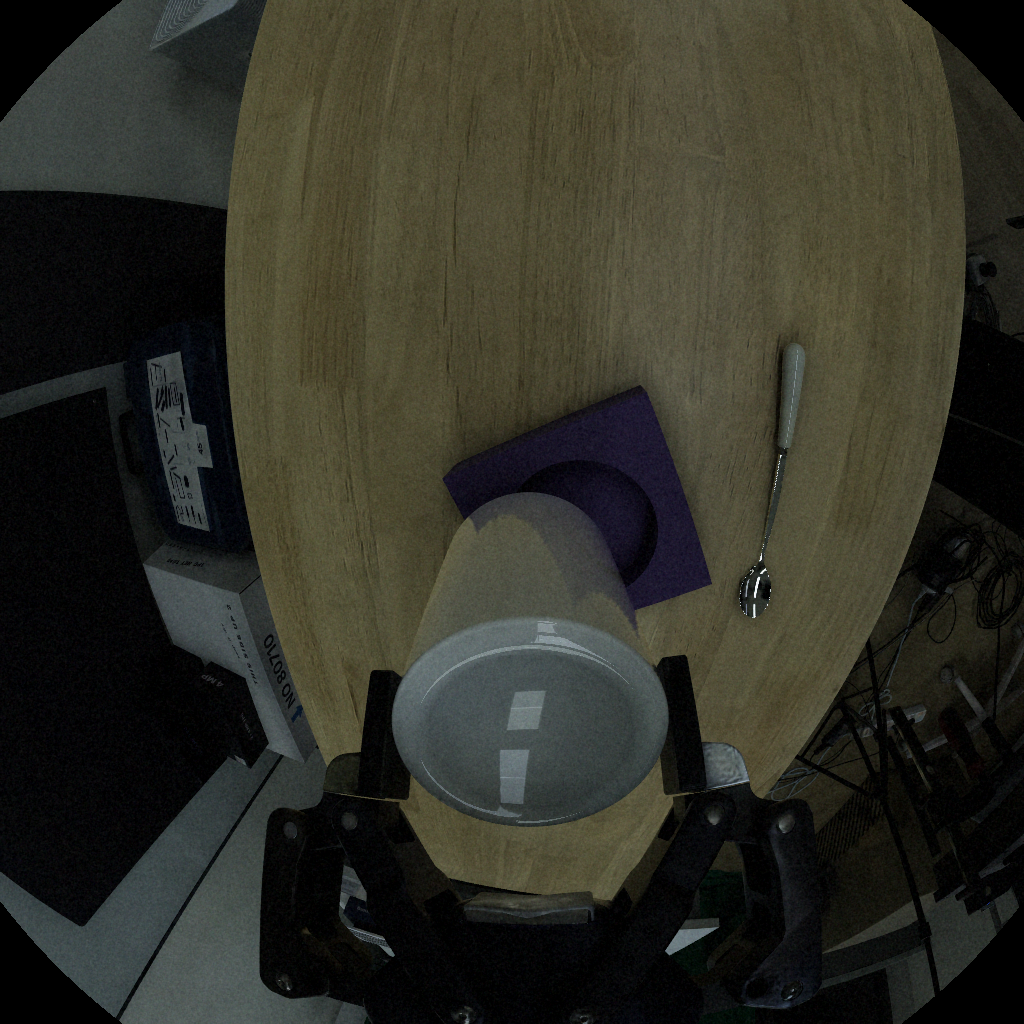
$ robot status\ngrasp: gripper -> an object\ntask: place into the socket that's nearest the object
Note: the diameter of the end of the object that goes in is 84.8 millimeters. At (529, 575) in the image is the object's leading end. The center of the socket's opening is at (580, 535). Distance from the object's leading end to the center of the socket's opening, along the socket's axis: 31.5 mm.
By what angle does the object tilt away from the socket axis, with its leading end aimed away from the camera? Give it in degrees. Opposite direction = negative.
13.6
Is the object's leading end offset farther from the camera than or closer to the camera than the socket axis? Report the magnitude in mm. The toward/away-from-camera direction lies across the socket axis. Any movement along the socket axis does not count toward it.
11.3 mm farther
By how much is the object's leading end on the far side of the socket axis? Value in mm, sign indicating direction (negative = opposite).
11.3
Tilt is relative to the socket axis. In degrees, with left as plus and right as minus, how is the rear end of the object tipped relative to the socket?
-6.3°
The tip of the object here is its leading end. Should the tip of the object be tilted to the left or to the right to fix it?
The tip should be tilted to the right.
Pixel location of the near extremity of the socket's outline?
(594, 461)
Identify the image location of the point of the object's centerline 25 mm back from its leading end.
(529, 593)
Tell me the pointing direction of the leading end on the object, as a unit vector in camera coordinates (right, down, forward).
[0.03, -0.19, 0.98]
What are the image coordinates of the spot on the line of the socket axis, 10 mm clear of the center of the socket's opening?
(580, 543)
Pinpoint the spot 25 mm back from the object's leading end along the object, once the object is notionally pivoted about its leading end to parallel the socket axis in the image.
(521, 603)
